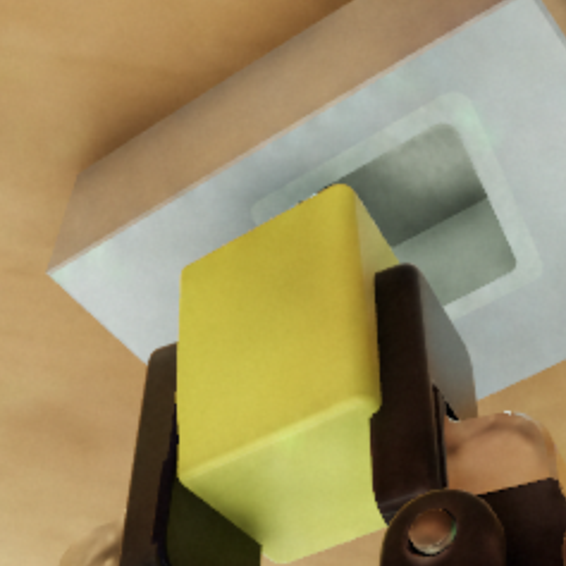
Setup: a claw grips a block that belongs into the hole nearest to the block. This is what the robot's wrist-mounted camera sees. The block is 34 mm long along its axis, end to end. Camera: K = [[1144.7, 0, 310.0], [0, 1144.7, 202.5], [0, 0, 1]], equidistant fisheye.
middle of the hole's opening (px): (402, 240)
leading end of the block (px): (304, 282)
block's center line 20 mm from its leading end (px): (312, 399)
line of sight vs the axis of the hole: 39.0 degrees
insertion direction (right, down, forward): [0.03, -0.60, 0.80]
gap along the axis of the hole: 10.6 mm
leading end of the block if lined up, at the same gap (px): (404, 287)
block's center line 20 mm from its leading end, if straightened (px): (299, 384)
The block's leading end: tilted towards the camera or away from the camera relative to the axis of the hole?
towards
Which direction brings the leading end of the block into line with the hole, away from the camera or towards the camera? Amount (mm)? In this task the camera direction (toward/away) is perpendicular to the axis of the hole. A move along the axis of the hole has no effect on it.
1.0 mm away
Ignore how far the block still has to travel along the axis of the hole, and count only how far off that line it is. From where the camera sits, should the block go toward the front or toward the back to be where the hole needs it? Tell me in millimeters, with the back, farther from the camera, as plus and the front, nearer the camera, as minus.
+1.0 mm
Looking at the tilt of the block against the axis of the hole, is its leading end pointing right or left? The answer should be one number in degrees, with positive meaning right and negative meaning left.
-4.6
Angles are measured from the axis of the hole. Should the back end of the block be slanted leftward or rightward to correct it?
It should be slanted leftward.
